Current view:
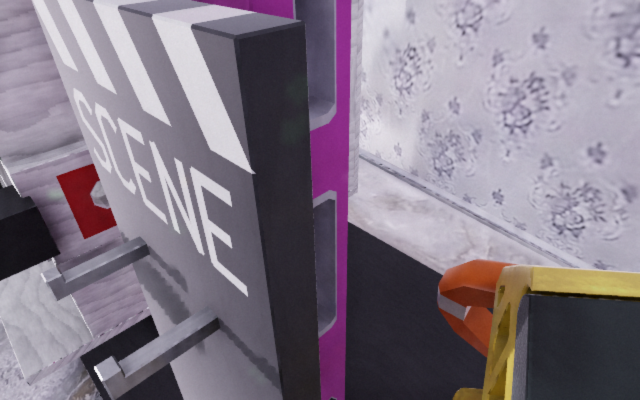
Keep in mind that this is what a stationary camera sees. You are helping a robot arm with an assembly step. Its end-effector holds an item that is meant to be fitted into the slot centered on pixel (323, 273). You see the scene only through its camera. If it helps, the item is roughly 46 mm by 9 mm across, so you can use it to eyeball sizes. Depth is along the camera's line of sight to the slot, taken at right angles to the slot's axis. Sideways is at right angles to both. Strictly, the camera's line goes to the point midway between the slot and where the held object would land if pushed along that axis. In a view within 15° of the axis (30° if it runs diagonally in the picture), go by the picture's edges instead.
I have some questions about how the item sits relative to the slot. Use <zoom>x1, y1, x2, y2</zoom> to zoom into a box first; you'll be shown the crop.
<zoom>300, 100, 600, 400</zoom>
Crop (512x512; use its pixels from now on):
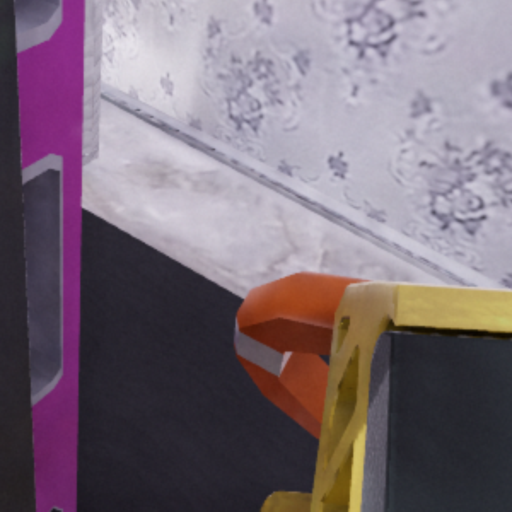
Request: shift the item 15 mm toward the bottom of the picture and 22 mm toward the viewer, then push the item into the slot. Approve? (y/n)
No. Tilt the item's back end 3° toward the bottom of the picture and 7° toward the viewer, pivoting on its leading end. Roll it 19° clockwise, as seen from its back end. Then make that move, and push it straight in.
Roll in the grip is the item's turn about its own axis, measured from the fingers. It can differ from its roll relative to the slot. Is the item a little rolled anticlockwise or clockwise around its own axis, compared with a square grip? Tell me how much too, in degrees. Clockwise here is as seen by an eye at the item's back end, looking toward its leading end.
Anticlockwise, 20°
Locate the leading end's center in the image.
[242, 317]
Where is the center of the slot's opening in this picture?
[39, 295]
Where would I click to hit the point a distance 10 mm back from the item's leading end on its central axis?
[299, 346]
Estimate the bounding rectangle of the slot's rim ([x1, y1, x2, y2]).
[10, 162, 60, 406]
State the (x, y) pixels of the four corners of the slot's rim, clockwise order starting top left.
[10, 191], [60, 162], [60, 373], [21, 406]
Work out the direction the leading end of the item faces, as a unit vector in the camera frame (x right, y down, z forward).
[-0.79, -0.38, 0.48]
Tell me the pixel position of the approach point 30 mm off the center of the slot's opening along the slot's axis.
[194, 401]
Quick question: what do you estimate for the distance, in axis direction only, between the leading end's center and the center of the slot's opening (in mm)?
23 mm
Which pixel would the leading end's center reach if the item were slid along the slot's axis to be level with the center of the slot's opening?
[133, 255]
